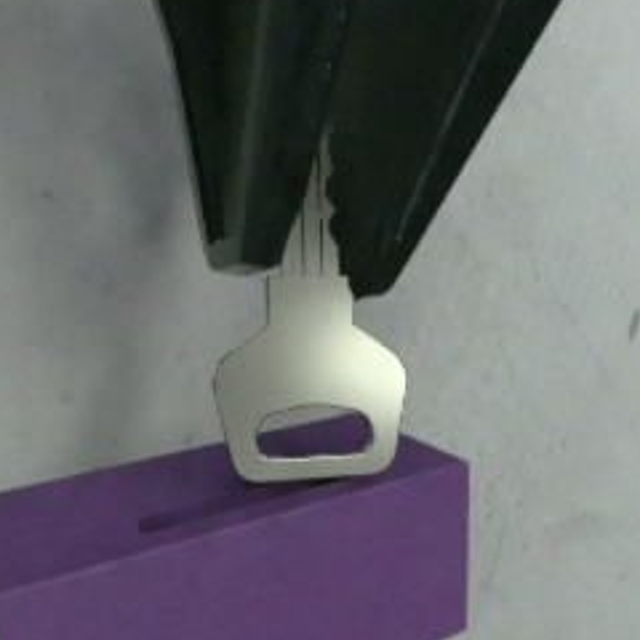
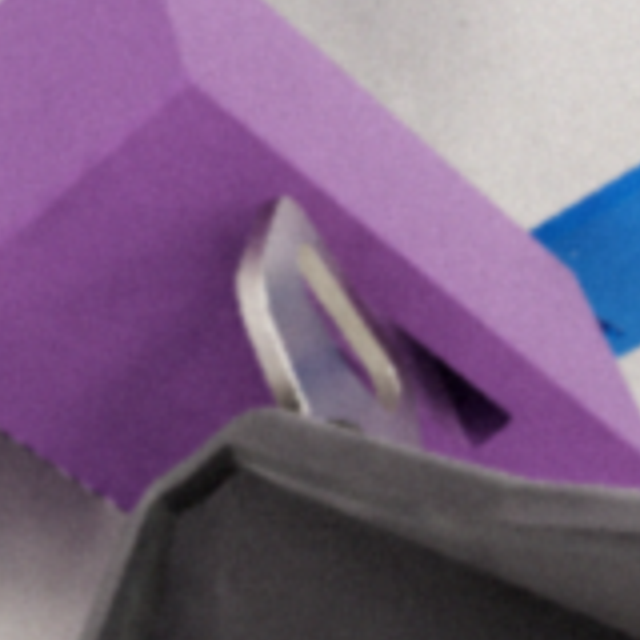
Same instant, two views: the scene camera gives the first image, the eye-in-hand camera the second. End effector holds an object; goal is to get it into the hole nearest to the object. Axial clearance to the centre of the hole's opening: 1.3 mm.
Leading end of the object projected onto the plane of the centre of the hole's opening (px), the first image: x=316, y=487
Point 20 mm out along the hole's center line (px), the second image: x=451, y=532

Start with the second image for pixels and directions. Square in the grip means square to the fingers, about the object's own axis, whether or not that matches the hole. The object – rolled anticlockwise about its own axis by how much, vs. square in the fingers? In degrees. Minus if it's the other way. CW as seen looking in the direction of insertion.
-15

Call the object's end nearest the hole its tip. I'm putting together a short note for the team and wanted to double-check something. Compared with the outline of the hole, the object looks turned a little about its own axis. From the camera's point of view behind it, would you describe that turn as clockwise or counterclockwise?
Clockwise

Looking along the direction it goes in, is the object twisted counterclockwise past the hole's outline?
No.
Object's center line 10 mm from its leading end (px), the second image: x=337, y=374

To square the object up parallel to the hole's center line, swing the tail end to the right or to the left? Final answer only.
Right

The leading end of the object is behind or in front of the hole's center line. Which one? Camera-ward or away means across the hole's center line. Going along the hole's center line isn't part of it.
In front

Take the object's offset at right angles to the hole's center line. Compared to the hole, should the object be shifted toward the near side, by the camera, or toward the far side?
Toward the far side, 9 mm.
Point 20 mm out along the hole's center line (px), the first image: x=226, y=342
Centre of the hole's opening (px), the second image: x=386, y=350

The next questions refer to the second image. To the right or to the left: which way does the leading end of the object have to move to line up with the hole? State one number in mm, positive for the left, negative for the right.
-2

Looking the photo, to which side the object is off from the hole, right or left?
Left
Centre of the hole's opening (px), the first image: x=247, y=497
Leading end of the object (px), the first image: x=315, y=478
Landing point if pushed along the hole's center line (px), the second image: x=336, y=274
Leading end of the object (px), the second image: x=340, y=284
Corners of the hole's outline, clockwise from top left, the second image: x=245, y=276, x=291, y=239, x=515, y=418, x=472, y=451
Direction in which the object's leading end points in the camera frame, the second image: [0.02, -0.56, 0.83]

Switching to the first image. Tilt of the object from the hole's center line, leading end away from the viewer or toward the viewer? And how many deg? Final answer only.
13° toward

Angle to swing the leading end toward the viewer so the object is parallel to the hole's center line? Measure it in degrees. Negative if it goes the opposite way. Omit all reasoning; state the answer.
-13
